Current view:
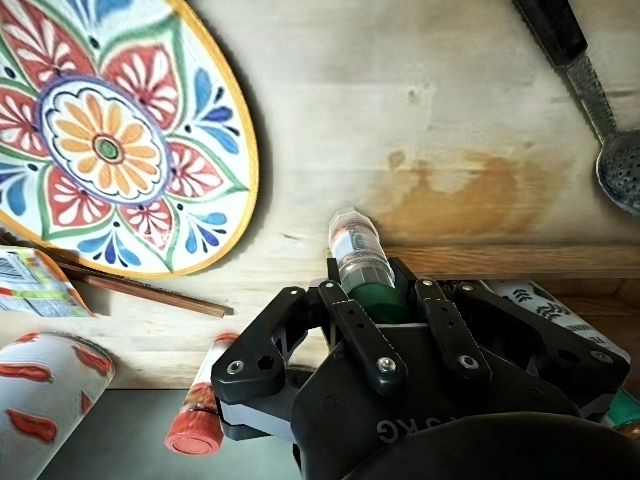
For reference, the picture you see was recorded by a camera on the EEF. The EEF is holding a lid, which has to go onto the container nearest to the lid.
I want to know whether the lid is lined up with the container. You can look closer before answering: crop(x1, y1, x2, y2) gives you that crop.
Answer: crop(310, 250, 410, 350)
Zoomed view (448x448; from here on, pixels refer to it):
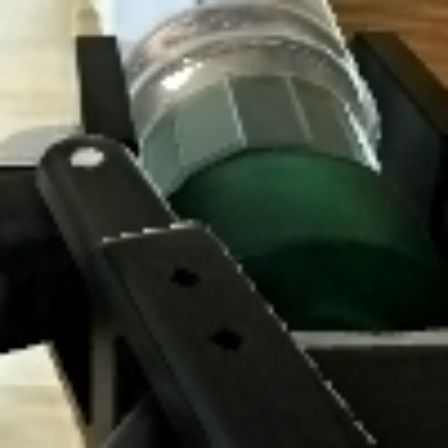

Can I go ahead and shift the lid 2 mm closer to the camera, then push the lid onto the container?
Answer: Yes. It's already straight, so go ahead.
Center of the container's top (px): [269, 232]
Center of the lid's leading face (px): [276, 260]
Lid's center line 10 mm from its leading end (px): [292, 319]
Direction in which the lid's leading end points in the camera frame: [0.00, -0.50, 0.87]
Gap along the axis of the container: 3 mm
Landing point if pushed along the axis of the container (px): [272, 244]
